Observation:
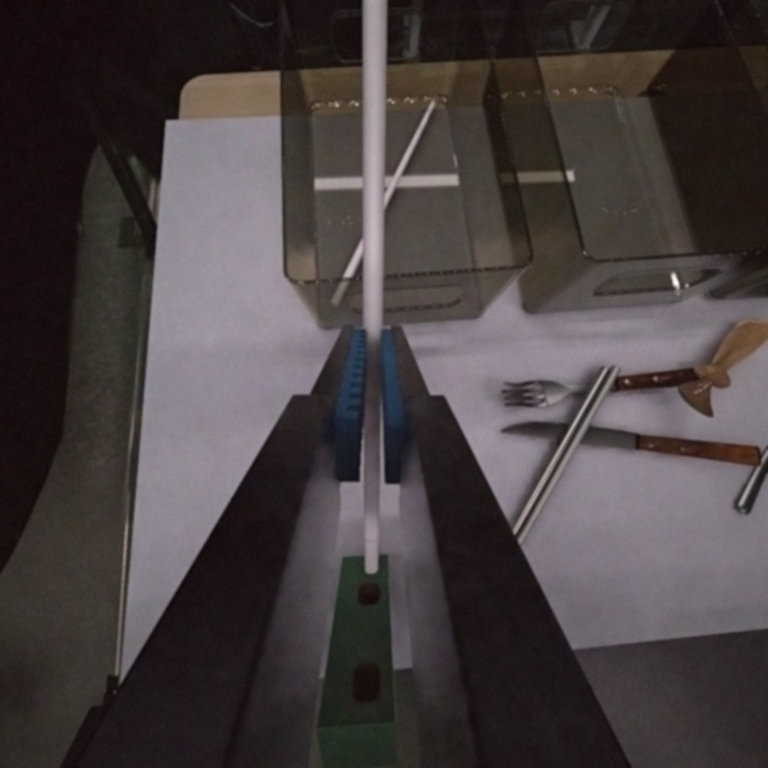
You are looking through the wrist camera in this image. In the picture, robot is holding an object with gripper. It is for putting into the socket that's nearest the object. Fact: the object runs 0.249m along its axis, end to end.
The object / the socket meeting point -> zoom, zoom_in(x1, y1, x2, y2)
zoom_in(320, 510, 460, 650)
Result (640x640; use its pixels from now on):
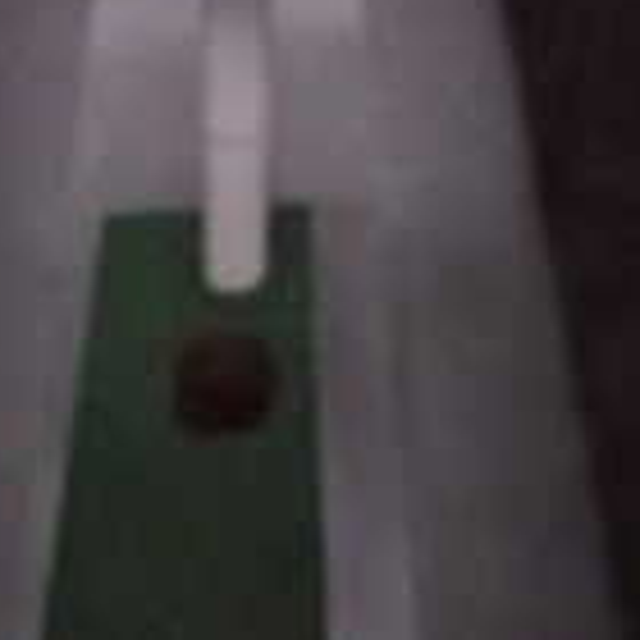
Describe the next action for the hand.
Tilt the object's tail end 3 deg left and 11 deg away from the camera, pivoting on its leading end. Shift the object 2.3 mm left and 1.8 mm away from the camera. Then push it straight in.
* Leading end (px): [234, 262]
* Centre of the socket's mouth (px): [224, 382]
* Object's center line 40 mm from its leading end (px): [236, 25]
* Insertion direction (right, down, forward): [0.05, 0.97, 0.24]
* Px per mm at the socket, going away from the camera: 8.3
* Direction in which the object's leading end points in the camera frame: [-0.02, 0.91, 0.42]
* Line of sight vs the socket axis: 37 deg
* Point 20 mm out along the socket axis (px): [213, 251]
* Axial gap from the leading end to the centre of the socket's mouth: 20.0 mm
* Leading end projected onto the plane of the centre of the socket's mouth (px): [245, 394]
